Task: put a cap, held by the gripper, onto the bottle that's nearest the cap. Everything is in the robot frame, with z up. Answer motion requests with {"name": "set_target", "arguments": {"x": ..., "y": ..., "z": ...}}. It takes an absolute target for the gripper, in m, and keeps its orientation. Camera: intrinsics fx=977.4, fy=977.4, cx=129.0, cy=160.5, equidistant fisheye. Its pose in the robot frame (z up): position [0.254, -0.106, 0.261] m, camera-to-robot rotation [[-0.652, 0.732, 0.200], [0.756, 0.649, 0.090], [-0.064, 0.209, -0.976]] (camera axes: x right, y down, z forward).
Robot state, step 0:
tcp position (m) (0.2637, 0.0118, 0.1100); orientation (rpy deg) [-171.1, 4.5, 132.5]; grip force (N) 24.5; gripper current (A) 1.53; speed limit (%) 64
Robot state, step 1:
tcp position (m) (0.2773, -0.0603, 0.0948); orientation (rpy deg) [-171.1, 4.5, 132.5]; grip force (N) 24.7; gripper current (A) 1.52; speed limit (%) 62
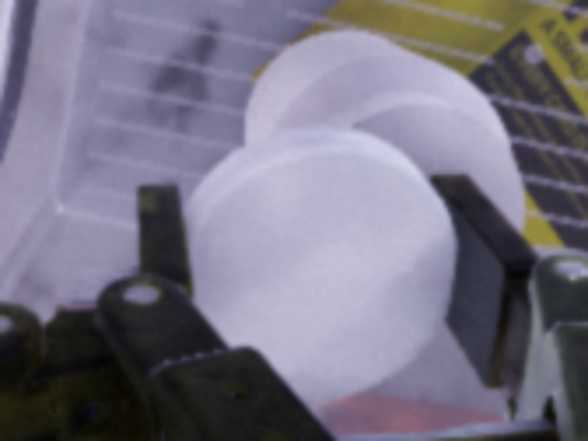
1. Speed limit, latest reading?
62%
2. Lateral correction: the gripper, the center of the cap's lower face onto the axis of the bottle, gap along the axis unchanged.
{"name": "set_target", "arguments": {"x": 0.2606, "y": -0.0488, "z": 0.0948}}
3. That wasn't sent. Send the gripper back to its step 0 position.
{"name": "set_target", "arguments": {"x": 0.2637, "y": 0.0118, "z": 0.1100}}
